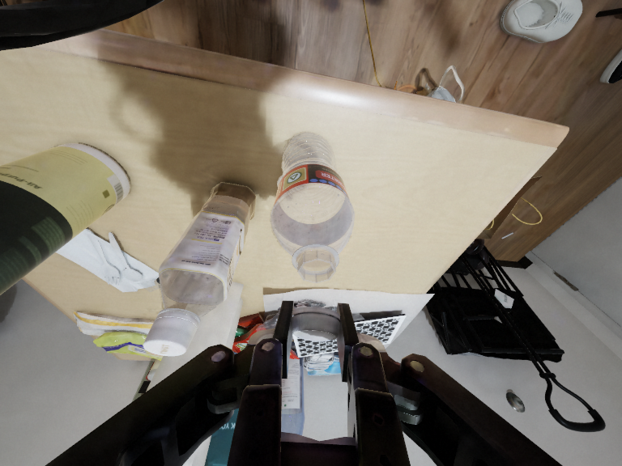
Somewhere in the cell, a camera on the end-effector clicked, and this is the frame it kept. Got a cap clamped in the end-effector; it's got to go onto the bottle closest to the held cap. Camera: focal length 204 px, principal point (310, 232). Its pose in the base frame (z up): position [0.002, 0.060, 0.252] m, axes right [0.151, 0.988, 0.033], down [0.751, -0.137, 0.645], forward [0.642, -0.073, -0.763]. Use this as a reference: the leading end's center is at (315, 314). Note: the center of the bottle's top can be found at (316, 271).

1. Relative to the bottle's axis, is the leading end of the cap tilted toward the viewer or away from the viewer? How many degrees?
8° toward
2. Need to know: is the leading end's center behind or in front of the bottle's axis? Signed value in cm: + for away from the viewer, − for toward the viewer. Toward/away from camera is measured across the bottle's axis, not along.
+1.5
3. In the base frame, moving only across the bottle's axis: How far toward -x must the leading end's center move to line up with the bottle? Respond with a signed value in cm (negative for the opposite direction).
+1.4
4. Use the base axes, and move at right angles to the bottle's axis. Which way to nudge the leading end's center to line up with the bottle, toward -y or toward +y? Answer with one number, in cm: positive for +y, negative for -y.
+0.4
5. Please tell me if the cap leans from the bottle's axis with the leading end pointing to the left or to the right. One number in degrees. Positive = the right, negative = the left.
+5
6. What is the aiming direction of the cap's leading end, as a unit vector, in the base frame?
[-0.12, 0.09, -0.99]
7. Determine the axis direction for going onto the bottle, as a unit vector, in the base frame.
[0.00, 0.00, -1.00]
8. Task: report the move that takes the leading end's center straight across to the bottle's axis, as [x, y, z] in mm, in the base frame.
[-14.3, 4.0, 0.0]
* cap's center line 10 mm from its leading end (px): (314, 332)
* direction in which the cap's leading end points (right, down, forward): [0.04, -0.74, 0.67]
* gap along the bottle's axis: 2.0 cm
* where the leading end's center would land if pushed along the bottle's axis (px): (313, 286)
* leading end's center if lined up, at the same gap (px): (319, 301)
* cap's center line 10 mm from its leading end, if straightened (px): (316, 331)
